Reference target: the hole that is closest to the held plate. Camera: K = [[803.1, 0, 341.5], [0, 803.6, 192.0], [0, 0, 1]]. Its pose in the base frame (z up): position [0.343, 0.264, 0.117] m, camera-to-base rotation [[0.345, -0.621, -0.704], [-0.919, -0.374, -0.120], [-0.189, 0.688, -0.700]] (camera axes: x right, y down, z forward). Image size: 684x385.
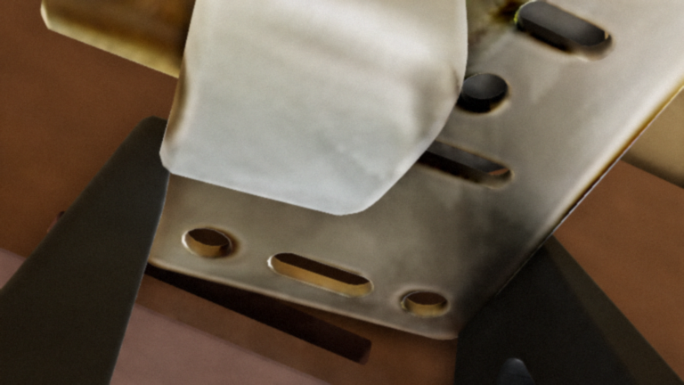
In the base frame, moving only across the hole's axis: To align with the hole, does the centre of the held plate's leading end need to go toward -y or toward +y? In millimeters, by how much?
9 mm +y
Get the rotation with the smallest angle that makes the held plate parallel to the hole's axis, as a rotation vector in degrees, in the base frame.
[0, 2, 0]
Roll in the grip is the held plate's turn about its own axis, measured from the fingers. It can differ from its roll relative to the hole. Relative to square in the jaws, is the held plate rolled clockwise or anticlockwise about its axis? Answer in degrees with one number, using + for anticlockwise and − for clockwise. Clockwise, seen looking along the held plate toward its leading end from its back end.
-3
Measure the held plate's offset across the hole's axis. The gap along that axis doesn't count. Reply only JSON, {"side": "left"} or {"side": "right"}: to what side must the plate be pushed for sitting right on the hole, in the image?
{"side": "left"}
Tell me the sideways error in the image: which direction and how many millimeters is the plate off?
Right, 9 mm
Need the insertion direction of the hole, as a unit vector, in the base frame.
[-1.00, 0.00, 0.00]
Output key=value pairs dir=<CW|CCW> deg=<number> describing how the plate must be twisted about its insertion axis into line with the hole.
dir=CW deg=9
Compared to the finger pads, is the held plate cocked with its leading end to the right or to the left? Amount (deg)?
1 deg right
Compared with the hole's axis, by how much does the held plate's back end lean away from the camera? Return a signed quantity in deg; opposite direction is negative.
-2
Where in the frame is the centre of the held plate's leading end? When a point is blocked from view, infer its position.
(296, 300)
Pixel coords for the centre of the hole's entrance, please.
(214, 288)
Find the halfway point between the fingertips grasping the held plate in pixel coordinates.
(336, 208)
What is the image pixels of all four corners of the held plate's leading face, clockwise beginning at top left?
(146, 252), (436, 333), (436, 345), (142, 264)
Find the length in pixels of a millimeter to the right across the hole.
8.4
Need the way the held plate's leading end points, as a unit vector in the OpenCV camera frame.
[-0.34, 0.59, 0.73]
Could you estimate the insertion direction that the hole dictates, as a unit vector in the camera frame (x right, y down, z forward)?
[-0.34, 0.62, 0.70]
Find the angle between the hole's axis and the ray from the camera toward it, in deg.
35
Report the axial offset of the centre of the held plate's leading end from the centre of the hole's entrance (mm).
4
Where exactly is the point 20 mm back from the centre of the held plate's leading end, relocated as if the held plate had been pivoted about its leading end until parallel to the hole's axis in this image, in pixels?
(357, 195)
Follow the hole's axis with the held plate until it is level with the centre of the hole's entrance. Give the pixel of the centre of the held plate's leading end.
(286, 317)
